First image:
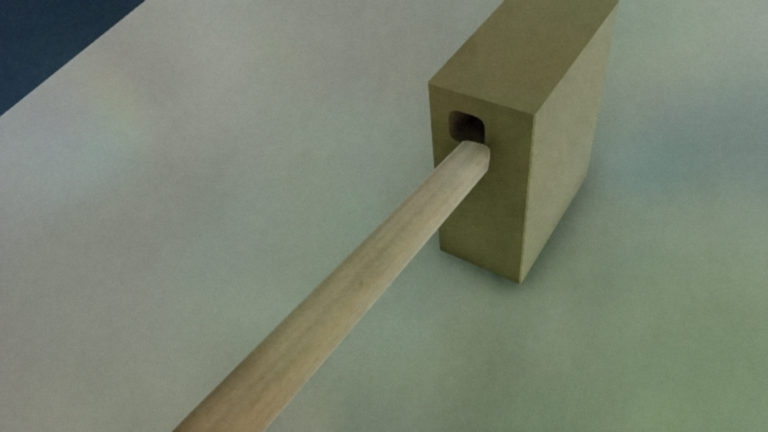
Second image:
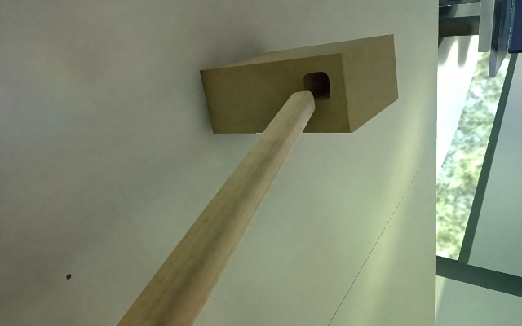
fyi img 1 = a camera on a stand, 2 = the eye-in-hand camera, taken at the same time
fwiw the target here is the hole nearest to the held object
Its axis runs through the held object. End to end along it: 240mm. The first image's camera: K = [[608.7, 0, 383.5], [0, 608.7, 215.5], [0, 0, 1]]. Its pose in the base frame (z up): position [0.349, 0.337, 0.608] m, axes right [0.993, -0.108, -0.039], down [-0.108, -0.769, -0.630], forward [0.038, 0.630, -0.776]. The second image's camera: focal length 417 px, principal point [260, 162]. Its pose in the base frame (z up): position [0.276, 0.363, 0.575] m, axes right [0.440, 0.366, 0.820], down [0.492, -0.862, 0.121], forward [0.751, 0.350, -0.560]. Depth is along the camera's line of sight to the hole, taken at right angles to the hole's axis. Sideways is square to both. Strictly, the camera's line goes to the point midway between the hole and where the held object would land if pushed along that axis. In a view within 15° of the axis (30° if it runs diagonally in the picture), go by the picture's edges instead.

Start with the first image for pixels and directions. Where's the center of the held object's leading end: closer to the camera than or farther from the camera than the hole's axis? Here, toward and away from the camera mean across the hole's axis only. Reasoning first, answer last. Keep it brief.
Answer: The first image: leading end at [474, 156], hole at [466, 129]
The second image: leading end at [303, 101], hole at [316, 86]
Let g be the gap along the axis, d the offset away from the first image's camera, and s the offset to the right in the first image
s ≈ 5.5 mm
In the first image it looks 3.5 mm out along the axis: 0.75 g + 0.66 d - 0.02 s = 3.5
In the second image it looks 2.8 mm across the axis (down is positive): -0.72 d + 0.69 s = 2.8
Solving: g = 3.6 mm, d = 1.4 mm
Answer: farther
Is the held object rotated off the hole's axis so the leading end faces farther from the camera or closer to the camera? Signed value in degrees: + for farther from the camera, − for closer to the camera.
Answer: 17
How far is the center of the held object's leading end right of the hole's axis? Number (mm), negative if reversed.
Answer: 5.5
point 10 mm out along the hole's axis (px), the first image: [445, 155]
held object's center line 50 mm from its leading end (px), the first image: [367, 271]
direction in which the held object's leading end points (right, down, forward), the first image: [0.48, -0.47, 0.74]
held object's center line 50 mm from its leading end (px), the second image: [260, 166]
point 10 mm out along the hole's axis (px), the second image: [302, 93]
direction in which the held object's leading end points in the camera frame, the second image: [0.29, -0.43, 0.86]
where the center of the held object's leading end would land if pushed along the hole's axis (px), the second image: [308, 99]
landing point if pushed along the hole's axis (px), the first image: [482, 146]
